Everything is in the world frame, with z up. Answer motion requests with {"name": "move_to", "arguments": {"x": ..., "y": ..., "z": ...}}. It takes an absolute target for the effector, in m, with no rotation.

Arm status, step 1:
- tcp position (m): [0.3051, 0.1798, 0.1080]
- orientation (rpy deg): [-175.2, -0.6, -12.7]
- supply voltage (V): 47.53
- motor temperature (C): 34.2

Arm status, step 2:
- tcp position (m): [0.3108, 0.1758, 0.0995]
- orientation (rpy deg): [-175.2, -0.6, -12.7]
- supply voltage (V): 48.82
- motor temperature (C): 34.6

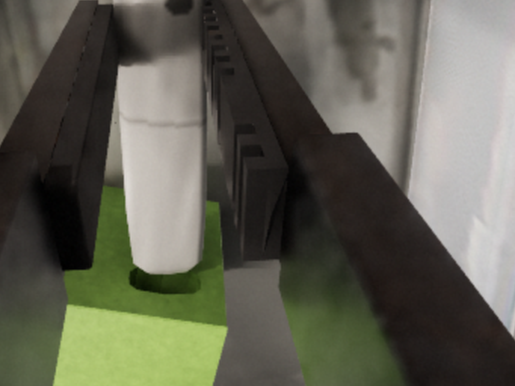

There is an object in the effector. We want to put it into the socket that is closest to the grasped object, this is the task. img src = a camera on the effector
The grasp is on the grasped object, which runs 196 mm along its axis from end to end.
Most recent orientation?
[-175.2, -0.6, -12.7]

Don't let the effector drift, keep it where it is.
{"name": "move_to", "arguments": {"x": 0.3108, "y": 0.1758, "z": 0.0995}}
